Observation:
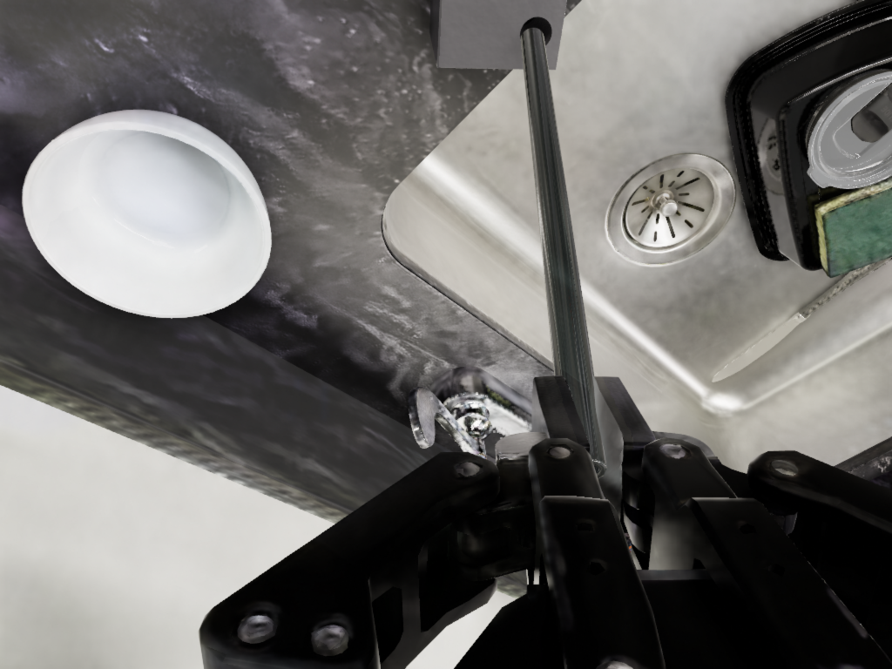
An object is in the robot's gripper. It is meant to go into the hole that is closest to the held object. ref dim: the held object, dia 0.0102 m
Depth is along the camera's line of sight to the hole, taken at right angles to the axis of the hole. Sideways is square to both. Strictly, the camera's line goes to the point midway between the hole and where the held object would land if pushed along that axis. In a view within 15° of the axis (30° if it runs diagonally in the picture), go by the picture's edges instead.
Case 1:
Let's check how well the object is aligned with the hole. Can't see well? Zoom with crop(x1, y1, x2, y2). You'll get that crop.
crop(490, 0, 590, 100)
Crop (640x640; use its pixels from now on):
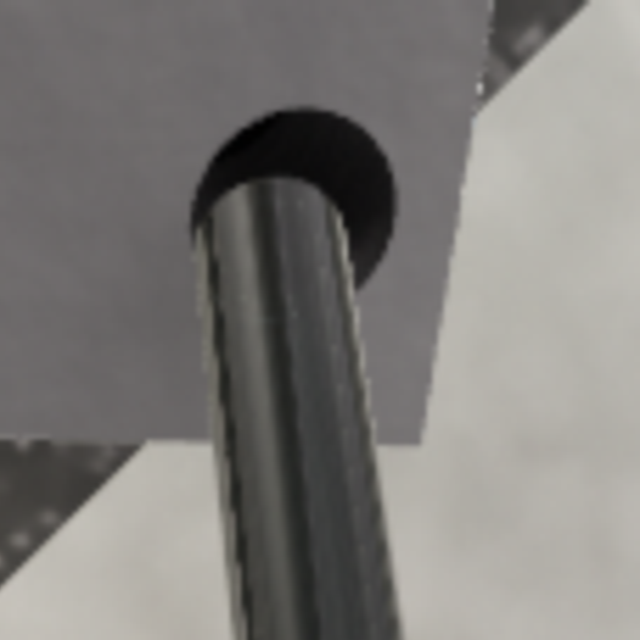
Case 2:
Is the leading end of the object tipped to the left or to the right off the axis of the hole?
right
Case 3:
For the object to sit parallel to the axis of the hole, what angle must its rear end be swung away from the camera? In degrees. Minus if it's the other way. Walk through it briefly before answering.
Leading end at [269, 250]
30 mm back along its center line: [297, 475]
If it were straight, that would be at [357, 413]
The difference has a component of 22.0 px further from the camera
At about 14.89 px/mm, that's 22.0 / 14.89 = 1.5 mm
Its rear end leans asin(1.5 / 30) = 3° that way, so its leading end points nearer to the camera
Answer: -3
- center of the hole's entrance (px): [293, 217]
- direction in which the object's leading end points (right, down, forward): [0.02, -0.76, 0.65]
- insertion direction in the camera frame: [-0.09, -0.67, 0.74]
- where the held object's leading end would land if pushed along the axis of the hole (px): [253, 220]
